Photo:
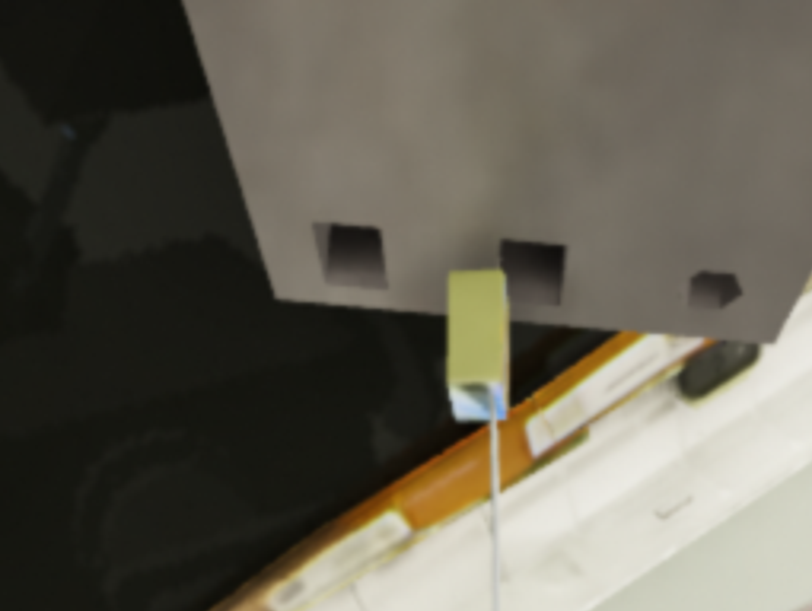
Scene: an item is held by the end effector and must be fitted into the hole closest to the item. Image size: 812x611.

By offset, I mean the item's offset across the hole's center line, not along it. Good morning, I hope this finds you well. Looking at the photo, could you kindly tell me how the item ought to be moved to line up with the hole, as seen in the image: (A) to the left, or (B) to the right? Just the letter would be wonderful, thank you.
B
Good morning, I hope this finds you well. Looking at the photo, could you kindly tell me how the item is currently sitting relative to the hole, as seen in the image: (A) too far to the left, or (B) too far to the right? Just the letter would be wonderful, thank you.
A
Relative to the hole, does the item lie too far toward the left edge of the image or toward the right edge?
It lies too far toward the left edge.
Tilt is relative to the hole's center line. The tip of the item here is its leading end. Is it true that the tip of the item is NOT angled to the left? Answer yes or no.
no
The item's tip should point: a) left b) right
b
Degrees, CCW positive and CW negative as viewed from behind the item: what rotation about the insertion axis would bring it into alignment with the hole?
-6°
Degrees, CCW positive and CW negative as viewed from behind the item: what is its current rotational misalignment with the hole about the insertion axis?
6°
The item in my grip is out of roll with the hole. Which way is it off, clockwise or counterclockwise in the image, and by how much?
Counterclockwise, by 6°.
